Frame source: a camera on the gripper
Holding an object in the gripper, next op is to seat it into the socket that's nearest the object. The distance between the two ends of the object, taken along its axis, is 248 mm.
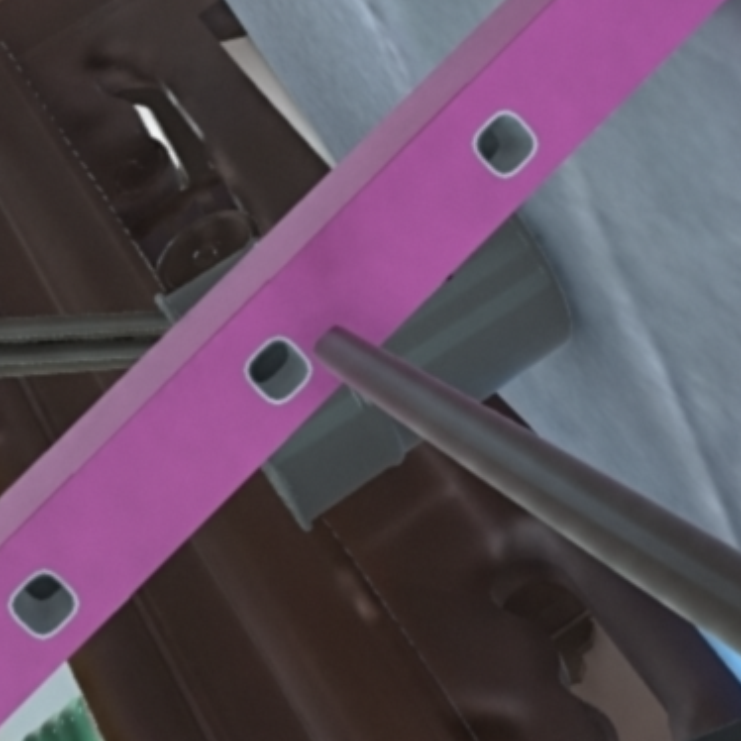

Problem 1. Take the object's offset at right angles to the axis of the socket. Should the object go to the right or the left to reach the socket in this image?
The left
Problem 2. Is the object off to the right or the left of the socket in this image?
The right
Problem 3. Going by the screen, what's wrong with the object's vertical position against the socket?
It's high
